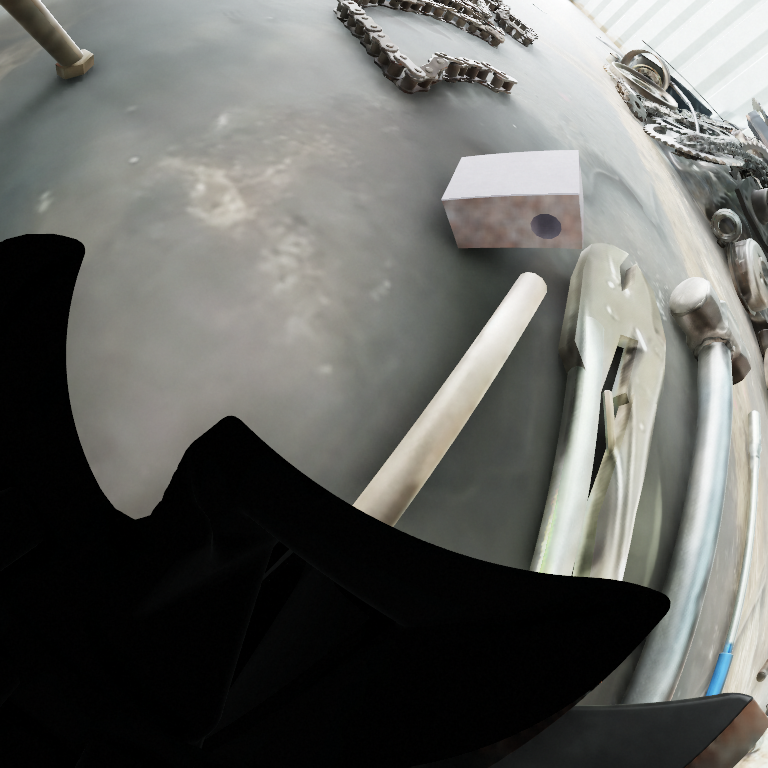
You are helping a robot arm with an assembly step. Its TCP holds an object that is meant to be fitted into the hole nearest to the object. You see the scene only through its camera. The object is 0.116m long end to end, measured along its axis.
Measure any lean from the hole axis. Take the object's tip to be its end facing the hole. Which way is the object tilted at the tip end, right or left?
Right
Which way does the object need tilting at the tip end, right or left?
Left
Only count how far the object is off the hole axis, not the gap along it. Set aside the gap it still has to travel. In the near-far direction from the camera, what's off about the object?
It's too far from the camera.
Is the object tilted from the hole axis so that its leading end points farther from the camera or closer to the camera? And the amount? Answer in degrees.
Farther, 4 deg
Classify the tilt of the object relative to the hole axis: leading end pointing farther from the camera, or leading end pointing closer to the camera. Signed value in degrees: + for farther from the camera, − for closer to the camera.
4
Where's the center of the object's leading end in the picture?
(533, 283)
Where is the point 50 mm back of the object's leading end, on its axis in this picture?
(456, 400)
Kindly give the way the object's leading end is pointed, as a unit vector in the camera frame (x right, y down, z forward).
[0.59, -0.71, 0.38]
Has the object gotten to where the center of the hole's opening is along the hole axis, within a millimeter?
No
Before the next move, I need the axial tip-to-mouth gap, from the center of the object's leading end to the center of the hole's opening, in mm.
25.6 mm
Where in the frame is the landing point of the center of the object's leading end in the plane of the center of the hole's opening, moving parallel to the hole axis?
(541, 234)
